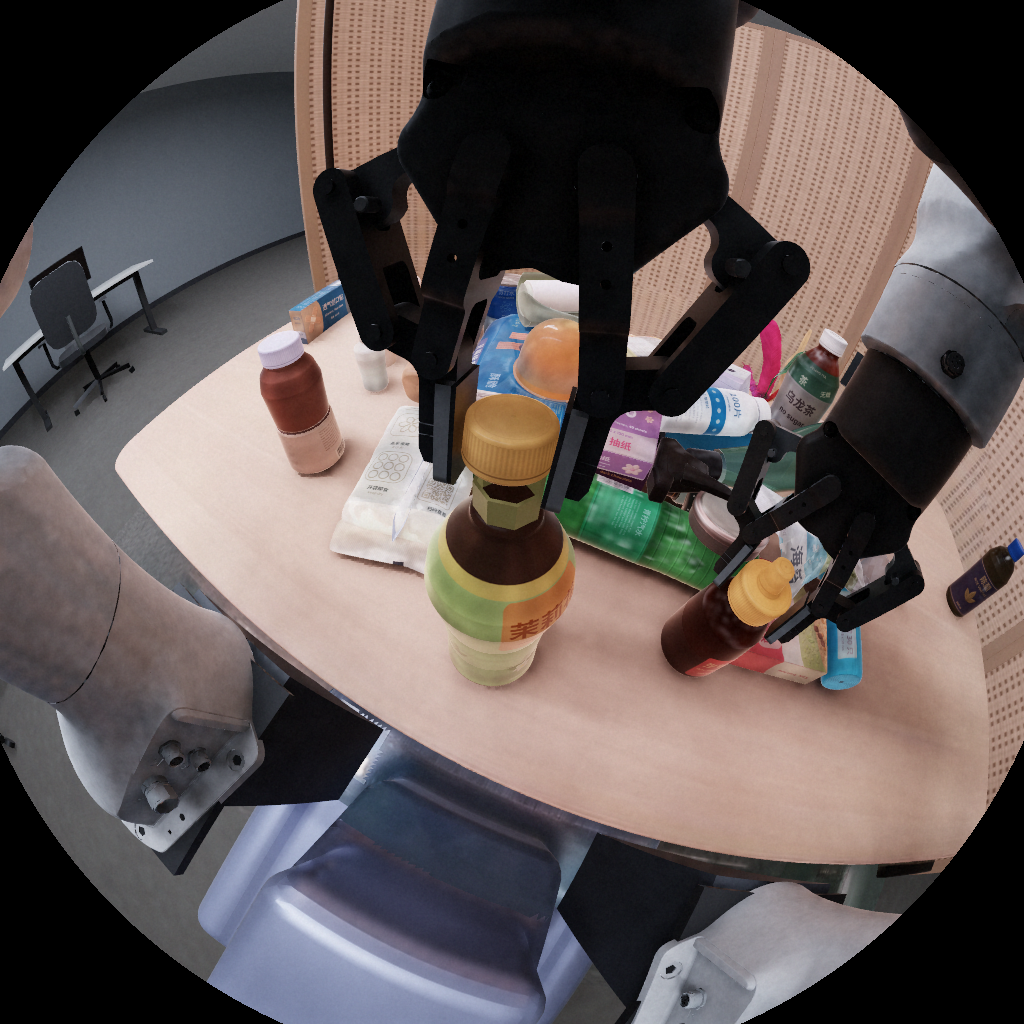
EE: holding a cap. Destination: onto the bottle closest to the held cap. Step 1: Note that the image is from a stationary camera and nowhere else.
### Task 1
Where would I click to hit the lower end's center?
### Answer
(507, 455)
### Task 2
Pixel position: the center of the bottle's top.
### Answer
(510, 477)
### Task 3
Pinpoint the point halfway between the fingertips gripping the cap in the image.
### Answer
(504, 468)
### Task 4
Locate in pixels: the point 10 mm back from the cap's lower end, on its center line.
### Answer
(511, 432)
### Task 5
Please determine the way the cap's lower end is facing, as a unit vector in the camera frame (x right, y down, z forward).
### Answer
[-0.11, 0.67, 0.74]
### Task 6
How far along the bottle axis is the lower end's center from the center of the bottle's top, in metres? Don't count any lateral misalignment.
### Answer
0.0070 m
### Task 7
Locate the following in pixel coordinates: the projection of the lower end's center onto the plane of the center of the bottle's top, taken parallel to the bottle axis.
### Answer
(506, 470)
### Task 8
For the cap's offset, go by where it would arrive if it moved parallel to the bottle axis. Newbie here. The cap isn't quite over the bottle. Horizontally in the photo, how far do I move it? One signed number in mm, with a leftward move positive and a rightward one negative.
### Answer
-1.5 mm
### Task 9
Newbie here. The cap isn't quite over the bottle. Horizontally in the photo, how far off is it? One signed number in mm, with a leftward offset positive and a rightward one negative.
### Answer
+1.5 mm
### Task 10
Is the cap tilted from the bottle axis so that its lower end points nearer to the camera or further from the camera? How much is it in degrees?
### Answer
Nearer, 4°
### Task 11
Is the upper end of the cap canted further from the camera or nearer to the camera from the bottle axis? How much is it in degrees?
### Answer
Further, 4°
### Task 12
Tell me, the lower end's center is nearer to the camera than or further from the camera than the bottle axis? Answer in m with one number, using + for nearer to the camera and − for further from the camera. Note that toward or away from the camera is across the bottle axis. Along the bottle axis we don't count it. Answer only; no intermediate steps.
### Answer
-0.0035
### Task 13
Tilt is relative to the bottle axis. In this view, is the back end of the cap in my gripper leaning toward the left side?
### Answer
No
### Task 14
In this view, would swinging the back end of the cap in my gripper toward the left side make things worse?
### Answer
No
